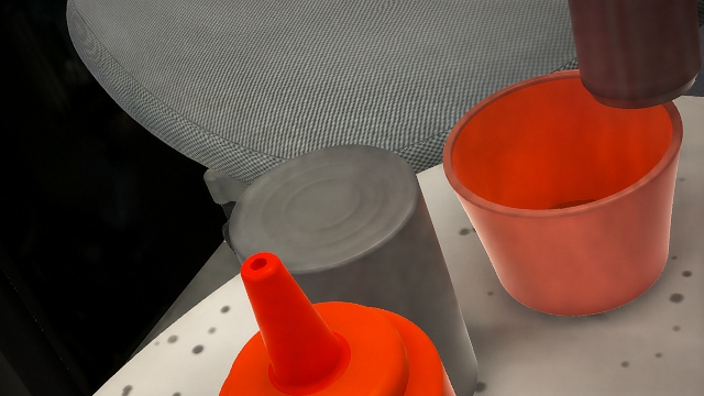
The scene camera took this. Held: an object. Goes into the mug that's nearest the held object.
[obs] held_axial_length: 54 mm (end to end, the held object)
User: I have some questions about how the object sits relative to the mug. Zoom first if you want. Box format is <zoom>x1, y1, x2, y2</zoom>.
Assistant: <zoom>340, 0, 700, 360</zoom>
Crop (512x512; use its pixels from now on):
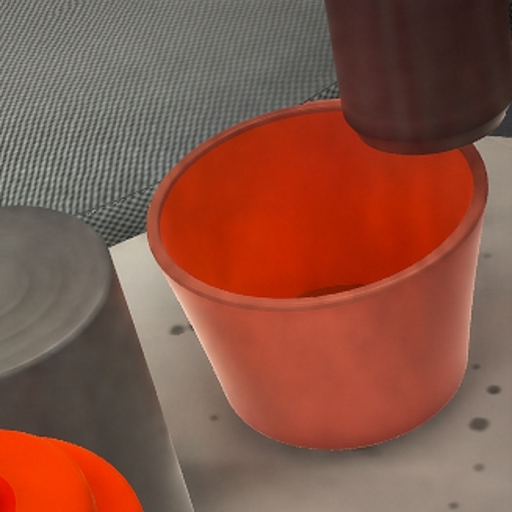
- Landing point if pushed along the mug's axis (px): (436, 172)
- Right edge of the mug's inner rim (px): (472, 168)

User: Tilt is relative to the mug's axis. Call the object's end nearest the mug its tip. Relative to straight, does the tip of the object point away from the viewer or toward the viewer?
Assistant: toward

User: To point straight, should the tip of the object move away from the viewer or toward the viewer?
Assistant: away
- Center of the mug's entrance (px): (311, 194)
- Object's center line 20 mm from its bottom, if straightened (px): (416, 13)
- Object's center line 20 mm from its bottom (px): (415, 7)
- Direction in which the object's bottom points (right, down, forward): [0.26, 0.81, 0.52]
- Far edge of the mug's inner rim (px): (302, 109)
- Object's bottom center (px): (430, 118)
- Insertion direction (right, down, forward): [0.27, 0.76, 0.59]
